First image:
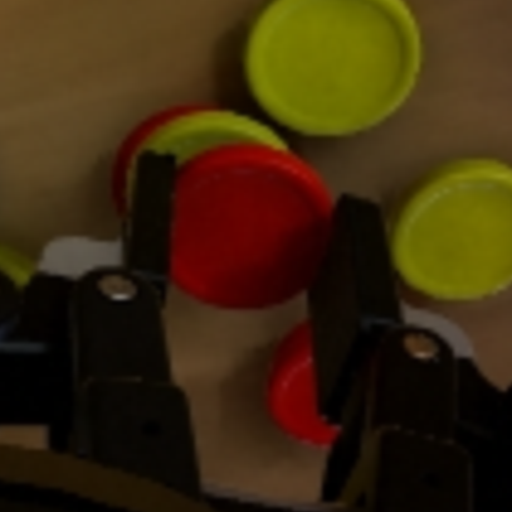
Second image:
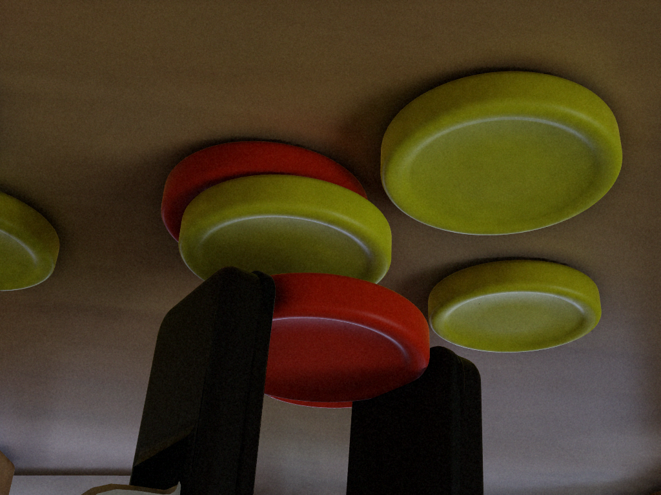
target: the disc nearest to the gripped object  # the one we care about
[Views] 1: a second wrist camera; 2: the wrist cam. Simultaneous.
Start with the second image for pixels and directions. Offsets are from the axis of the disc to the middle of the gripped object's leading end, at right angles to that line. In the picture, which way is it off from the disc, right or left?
right

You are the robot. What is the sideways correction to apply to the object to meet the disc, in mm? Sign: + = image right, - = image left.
-5.4 mm

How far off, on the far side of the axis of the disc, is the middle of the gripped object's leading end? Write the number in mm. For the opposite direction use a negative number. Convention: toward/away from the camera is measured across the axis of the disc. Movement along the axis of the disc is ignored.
-0.4

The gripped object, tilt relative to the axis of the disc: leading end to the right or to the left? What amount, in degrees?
Right, 1°

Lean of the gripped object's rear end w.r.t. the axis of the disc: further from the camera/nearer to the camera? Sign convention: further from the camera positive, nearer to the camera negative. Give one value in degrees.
-4
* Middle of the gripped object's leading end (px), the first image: [243, 220]
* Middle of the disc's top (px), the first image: [213, 199]
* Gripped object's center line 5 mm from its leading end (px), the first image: [243, 235]
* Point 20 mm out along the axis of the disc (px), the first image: [215, 264]
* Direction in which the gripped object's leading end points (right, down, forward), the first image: [-0.06, -0.37, 0.93]
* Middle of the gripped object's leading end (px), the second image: [317, 326]
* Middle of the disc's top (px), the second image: [284, 263]
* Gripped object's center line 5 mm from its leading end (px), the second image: [315, 358]
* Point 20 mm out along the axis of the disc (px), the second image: [273, 392]
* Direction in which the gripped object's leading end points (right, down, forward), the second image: [0.05, -0.84, 0.54]
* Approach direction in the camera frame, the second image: [0.05, -0.88, 0.48]
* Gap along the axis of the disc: 10.0 mm
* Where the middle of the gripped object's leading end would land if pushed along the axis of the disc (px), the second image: [320, 264]
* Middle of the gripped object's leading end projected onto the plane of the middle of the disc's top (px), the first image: [240, 190]

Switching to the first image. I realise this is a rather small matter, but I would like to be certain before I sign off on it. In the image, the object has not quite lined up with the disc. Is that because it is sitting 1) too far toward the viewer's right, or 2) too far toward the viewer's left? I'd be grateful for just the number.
1

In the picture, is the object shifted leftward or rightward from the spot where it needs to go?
It's shifted rightward.

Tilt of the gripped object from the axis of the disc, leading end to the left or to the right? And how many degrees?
Right, 2°

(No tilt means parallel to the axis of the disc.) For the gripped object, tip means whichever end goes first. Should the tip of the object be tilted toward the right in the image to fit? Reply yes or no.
no
